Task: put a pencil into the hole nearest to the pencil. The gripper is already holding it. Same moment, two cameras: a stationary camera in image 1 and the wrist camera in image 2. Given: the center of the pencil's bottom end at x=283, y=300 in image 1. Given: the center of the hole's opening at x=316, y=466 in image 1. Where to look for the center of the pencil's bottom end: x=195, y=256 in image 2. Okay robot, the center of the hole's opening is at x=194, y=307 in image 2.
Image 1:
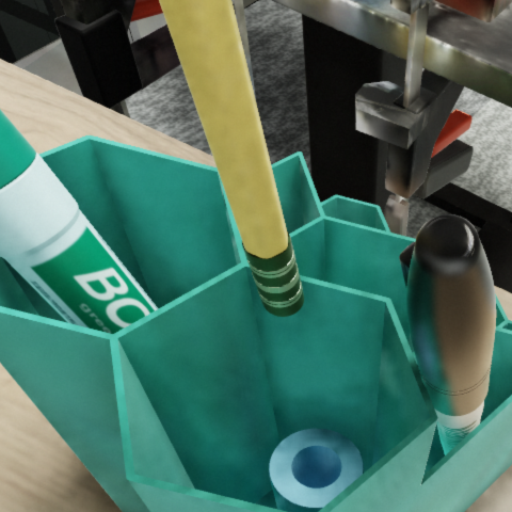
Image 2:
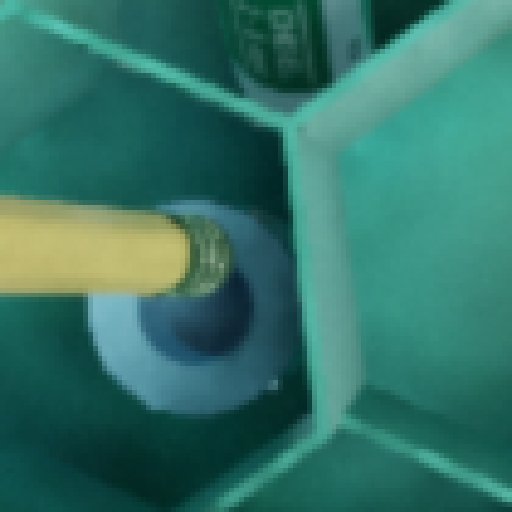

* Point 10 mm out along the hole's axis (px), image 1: x=314, y=445
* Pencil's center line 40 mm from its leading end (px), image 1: x=218, y=76
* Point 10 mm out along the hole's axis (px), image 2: x=185, y=310
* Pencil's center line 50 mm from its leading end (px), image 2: x=22, y=246
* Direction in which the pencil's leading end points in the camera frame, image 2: [0.41, 0.05, 0.91]
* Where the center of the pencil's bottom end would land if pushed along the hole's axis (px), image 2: x=239, y=253
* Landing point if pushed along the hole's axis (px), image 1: x=302, y=443
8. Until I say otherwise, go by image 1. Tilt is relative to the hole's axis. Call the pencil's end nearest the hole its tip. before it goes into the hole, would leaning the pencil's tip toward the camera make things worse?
no
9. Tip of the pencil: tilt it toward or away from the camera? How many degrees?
Toward, 7.9°
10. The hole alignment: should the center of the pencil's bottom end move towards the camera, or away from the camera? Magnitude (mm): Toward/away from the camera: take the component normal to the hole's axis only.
Towards, 7.4 mm
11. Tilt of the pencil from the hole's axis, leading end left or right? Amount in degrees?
Right, 5.8°
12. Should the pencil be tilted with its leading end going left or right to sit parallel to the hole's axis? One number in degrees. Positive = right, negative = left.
-5.8
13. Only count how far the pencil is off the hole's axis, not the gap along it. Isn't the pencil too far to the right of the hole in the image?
No
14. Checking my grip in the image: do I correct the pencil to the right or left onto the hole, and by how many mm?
Right, 3.0 mm
